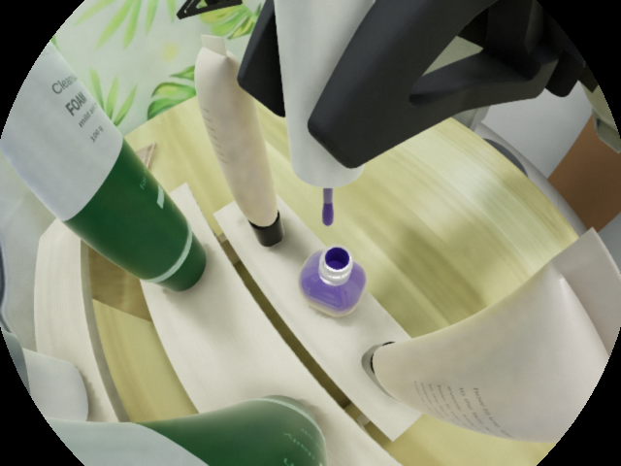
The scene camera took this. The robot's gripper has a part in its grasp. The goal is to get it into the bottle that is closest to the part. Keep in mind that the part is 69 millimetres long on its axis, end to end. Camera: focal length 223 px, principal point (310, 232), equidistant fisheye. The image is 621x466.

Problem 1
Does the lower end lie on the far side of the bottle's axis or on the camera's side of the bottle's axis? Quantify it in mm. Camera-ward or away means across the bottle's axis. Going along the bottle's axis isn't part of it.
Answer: Far side, 7 mm

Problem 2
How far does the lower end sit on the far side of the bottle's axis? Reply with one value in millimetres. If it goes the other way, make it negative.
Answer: 7

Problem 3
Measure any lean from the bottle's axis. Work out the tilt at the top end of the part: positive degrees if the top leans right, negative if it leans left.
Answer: -2°

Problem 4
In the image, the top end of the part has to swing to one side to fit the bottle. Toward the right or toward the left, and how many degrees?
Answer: Toward the right, 2°

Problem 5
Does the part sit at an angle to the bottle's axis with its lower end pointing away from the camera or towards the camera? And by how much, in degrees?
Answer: Away, 2°
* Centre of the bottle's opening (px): (337, 258)
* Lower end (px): (327, 222)
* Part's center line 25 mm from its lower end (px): (328, 169)
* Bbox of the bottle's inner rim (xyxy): [325, 247, 349, 269]
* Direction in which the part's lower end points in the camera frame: [0.06, 0.48, 0.87]
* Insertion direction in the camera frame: [0.02, 0.51, 0.86]
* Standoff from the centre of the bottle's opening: 13 mm
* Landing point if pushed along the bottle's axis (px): (326, 240)
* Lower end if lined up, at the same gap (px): (340, 241)
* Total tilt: 3°
